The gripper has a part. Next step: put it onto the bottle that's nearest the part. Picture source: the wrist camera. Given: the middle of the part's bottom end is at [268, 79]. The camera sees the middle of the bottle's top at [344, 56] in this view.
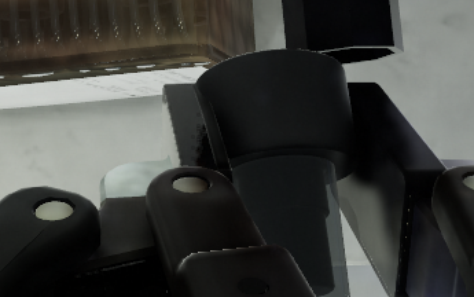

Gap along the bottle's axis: 4.5 mm
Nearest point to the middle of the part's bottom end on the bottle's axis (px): [346, 81]
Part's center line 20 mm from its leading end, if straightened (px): [278, 194]

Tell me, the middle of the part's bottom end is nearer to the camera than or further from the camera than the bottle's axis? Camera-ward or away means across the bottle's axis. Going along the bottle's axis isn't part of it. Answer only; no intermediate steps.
Nearer

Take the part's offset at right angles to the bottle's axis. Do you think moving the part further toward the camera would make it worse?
Yes
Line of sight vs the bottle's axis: 81 deg
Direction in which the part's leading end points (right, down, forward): [-0.03, -0.91, 0.41]

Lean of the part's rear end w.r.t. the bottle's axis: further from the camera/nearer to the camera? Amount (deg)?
Nearer, 16 deg

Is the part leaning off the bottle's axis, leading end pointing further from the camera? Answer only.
Yes
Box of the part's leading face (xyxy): [194, 47, 344, 107]
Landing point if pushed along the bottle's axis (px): [266, 54]
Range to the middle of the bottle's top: 17.8 cm

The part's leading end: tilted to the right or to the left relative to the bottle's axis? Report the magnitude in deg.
Left, 3 deg

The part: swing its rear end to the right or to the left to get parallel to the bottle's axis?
Left

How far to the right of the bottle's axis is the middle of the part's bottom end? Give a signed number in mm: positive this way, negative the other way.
-13.6
